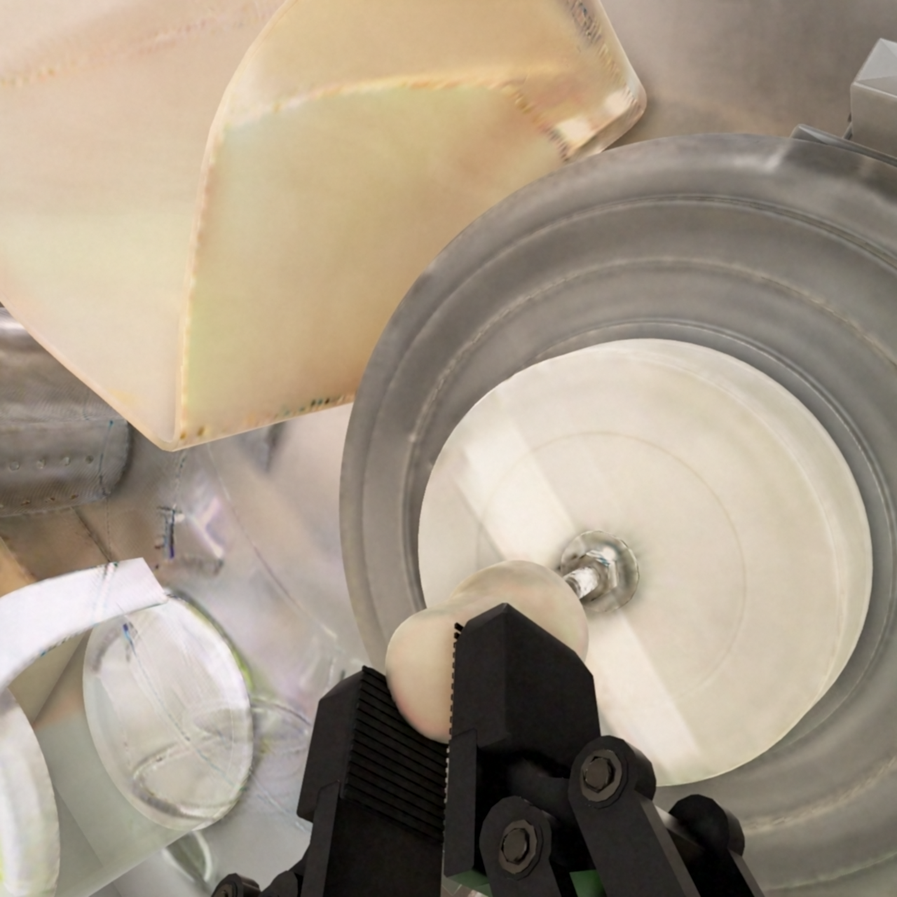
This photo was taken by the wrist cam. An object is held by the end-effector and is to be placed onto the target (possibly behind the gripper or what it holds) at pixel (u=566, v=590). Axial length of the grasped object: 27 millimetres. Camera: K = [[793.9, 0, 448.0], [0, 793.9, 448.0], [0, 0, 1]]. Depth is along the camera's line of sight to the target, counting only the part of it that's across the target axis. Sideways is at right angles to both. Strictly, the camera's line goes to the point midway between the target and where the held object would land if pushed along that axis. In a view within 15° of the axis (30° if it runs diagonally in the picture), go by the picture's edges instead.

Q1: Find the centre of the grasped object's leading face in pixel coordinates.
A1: (524, 627)

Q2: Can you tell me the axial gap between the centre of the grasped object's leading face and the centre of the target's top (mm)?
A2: 14 mm

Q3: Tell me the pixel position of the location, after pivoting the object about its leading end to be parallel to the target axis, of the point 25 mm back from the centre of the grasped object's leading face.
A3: (443, 678)

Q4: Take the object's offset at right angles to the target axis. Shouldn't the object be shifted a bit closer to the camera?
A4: Yes

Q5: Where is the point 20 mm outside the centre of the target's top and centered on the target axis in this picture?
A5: (516, 620)

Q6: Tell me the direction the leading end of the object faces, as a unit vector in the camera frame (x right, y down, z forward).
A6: [0.51, -0.06, 0.86]

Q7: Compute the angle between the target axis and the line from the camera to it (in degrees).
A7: 26°

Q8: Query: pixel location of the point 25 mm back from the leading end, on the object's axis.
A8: (443, 675)

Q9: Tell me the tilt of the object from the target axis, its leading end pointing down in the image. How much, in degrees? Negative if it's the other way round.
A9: 1
